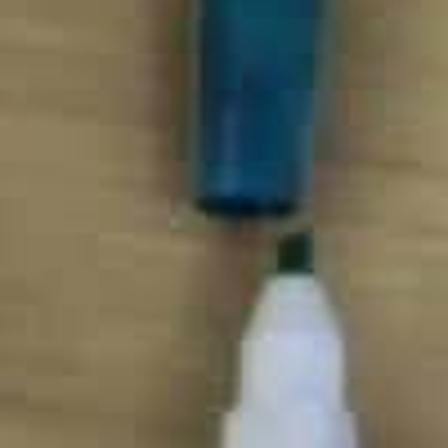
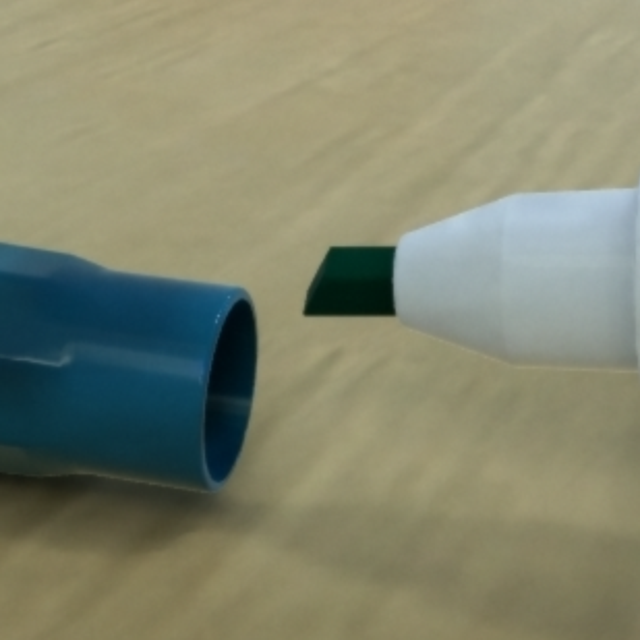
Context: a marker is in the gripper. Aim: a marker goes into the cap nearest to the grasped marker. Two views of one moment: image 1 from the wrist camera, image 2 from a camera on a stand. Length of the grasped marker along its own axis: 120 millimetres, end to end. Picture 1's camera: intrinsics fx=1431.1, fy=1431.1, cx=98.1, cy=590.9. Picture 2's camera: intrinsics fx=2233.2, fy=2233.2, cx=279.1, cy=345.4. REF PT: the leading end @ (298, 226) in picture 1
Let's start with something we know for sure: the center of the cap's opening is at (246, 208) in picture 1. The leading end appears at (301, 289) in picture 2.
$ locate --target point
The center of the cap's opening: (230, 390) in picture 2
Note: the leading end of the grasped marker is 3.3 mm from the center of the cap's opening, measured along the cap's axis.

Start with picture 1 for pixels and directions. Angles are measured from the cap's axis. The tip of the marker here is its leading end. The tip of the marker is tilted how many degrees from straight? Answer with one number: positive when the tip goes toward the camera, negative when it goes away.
-7°
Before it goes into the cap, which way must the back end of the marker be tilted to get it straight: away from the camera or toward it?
The back end must be tilted 7° away from the camera.
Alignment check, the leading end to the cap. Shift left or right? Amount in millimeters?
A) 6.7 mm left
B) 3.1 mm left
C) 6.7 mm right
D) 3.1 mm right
A
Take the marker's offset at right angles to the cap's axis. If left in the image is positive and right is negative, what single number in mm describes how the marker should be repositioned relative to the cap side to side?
+6.7 mm
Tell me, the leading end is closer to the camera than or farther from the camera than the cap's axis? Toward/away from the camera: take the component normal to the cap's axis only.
closer
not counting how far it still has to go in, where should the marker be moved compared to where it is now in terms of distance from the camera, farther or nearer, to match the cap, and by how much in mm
farther, 5.1 mm
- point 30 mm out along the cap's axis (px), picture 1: (232, 441)
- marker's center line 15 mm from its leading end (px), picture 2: (510, 289)
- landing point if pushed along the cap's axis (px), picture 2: (256, 283)
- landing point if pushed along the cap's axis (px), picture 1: (299, 200)
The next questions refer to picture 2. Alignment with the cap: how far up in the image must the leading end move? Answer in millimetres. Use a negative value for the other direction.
-7.7
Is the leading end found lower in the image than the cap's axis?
no
